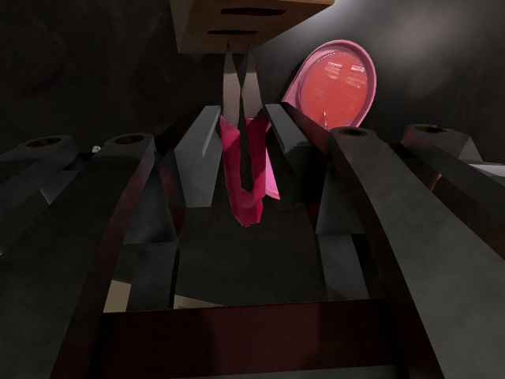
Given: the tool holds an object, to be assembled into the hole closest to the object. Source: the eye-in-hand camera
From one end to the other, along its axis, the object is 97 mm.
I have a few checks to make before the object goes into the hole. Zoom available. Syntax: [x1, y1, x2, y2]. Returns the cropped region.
[160, 0, 340, 180]
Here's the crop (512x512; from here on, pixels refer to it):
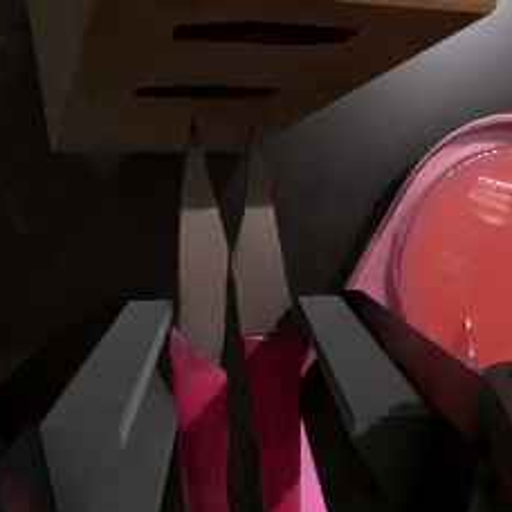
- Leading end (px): (221, 118)
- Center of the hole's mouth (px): (208, 92)
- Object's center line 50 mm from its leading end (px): (241, 429)
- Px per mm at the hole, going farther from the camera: 1.7
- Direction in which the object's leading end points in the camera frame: [-0.05, -0.92, -0.40]
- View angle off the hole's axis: 78 deg
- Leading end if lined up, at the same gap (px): (210, 115)
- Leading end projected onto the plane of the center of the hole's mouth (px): (220, 95)
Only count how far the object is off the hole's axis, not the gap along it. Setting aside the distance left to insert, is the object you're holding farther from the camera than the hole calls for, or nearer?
Farther
